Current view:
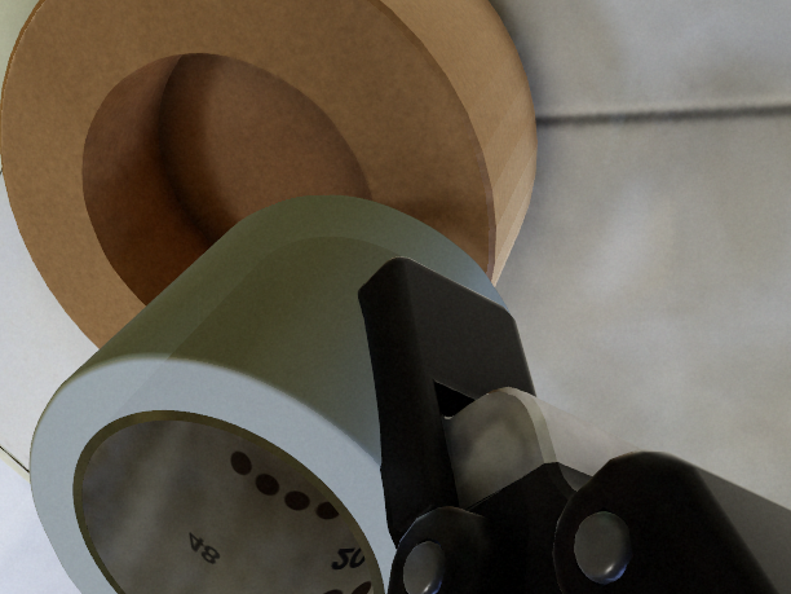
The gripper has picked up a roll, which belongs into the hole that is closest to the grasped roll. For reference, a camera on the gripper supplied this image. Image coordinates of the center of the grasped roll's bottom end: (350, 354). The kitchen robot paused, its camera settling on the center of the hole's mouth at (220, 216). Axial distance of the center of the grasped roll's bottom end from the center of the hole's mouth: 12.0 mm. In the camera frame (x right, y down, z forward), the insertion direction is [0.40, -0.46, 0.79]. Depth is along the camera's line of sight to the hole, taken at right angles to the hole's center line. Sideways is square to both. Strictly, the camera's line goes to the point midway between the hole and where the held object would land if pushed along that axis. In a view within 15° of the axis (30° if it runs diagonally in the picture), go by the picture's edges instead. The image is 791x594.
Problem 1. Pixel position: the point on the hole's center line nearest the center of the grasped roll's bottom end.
(189, 245)

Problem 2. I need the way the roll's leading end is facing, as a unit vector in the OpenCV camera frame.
[0.40, -0.45, 0.80]

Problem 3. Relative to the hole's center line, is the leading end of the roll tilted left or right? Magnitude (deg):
Right, 1 degree

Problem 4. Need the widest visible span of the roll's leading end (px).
351 px

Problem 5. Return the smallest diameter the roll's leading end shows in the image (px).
274 px

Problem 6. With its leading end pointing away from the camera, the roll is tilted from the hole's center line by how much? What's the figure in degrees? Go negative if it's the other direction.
1

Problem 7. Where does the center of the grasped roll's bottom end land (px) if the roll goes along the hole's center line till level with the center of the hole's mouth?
(373, 317)
